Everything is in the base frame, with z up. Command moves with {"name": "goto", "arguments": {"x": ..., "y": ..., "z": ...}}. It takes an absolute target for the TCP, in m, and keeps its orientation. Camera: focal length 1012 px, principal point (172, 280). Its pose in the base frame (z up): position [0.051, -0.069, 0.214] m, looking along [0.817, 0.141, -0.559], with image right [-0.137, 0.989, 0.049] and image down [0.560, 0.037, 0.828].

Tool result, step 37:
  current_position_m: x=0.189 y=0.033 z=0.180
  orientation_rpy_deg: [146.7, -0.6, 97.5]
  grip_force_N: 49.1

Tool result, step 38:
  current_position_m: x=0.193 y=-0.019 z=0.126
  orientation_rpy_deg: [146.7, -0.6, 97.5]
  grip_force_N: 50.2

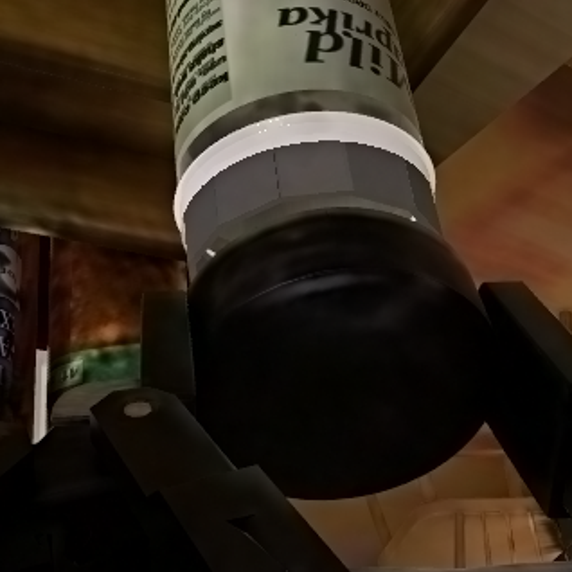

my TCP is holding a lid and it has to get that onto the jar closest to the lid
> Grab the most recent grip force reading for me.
50.2 N
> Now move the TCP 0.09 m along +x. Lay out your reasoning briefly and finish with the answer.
Now at x=0.193 y=-0.019 z=0.126
Move by x=0.090 y=0.000 z=0.000
x: 0.193 + 0.090 = 0.283
y: -0.019 + 0.000 = -0.019
z: 0.126 + 0.000 = 0.126
Answer: {"name": "goto", "arguments": {"x": 0.283, "y": -0.019, "z": 0.126}}
